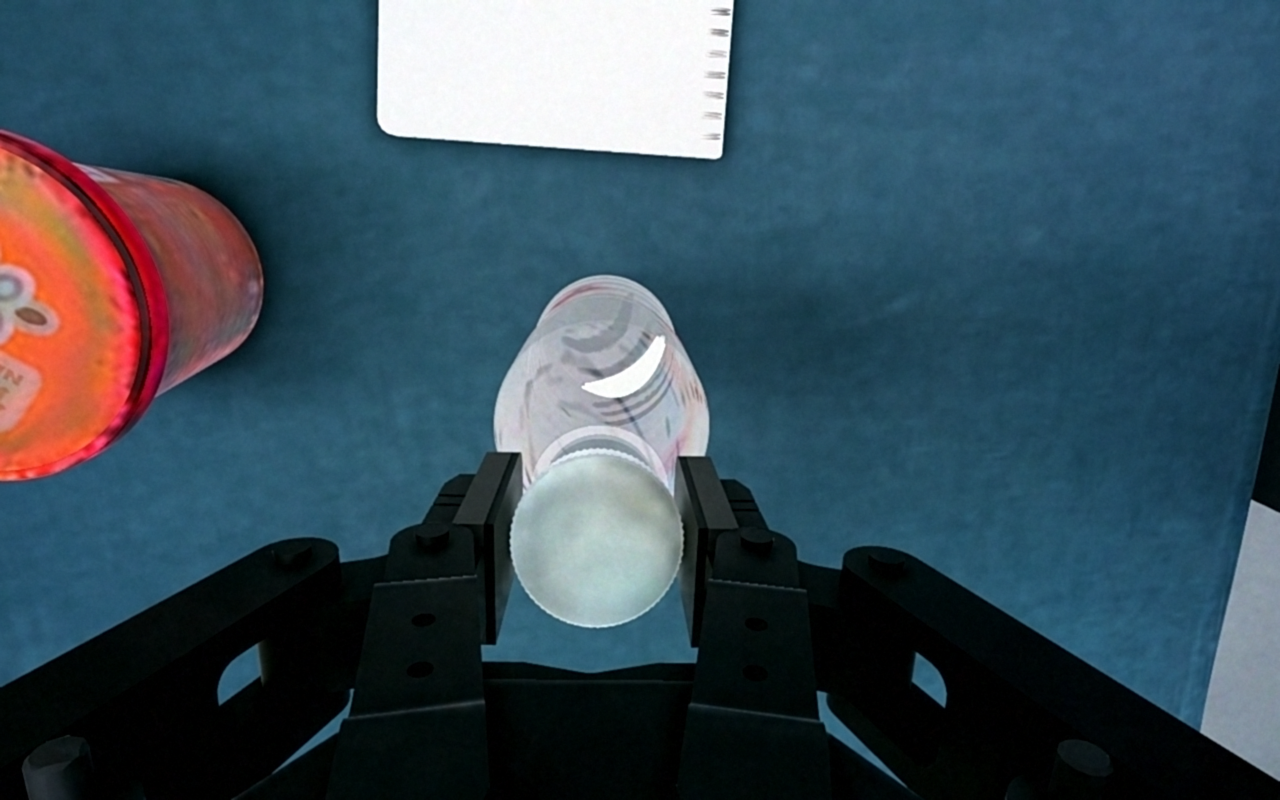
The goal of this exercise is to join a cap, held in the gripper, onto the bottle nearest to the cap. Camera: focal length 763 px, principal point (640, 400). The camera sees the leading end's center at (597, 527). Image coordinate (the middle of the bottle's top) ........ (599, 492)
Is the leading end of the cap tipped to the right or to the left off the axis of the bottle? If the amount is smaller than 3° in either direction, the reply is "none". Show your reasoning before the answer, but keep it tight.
Leading end at (597, 527)
10 mm back along its center line: (597, 534)
If it were straight, that would be at (597, 549)
The difference has a component of 0.1 px to the left
At about 5.16 px/mm, that's 0.1 / 5.16 = 0.0 mm
Its rear end leans asin(0.0 / 10) = 0° that way
Answer: none

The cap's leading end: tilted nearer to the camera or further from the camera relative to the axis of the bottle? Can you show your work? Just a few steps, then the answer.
Leading end at (597, 527)
10 mm back along its center line: (597, 534)
If it were straight, that would be at (597, 549)
The difference has a component of 13.2 px nearer to the camera
At about 4.74 px/mm, that's 13.2 / 4.74 = 2.8 mm
Its rear end leans asin(2.8 / 10) = 16° that way, so its leading end points further from the camera
Answer: further

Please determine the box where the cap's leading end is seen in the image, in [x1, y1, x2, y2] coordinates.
[518, 447, 677, 607]

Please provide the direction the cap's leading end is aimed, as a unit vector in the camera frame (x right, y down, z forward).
[-0.05, 0.02, 1.00]

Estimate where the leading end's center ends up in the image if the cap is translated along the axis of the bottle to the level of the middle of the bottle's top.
(599, 491)

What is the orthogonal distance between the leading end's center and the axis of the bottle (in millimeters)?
0.2 mm
